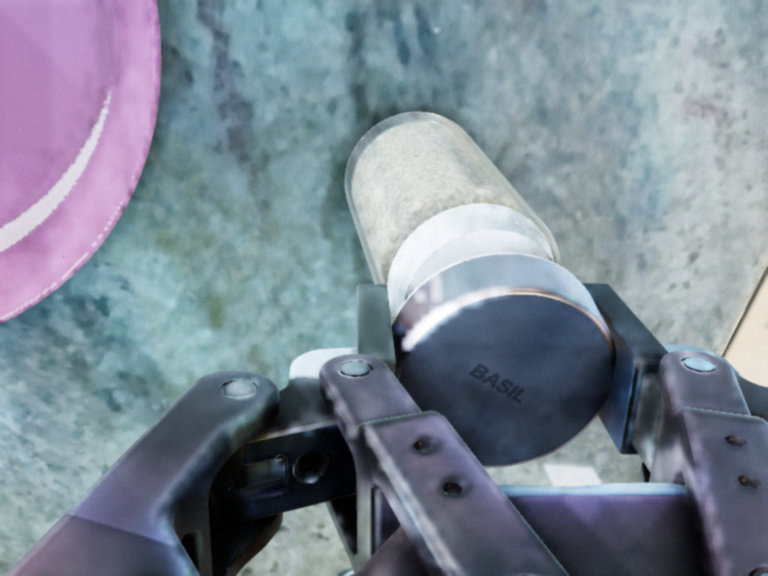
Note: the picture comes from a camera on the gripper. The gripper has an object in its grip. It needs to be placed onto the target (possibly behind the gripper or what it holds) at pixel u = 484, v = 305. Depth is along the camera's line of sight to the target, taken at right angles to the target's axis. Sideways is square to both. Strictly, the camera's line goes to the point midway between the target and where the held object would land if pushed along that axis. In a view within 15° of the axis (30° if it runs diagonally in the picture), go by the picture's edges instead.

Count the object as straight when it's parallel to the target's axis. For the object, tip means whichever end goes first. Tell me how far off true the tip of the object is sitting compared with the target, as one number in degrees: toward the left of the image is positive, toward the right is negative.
-4.3°
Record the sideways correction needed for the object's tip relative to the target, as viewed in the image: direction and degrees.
Left, 4.3°
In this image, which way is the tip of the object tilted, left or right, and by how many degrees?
Right, 4.3 degrees
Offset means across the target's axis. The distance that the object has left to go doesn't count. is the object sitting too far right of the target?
no
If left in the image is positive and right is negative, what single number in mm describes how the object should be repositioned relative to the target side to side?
-2 mm
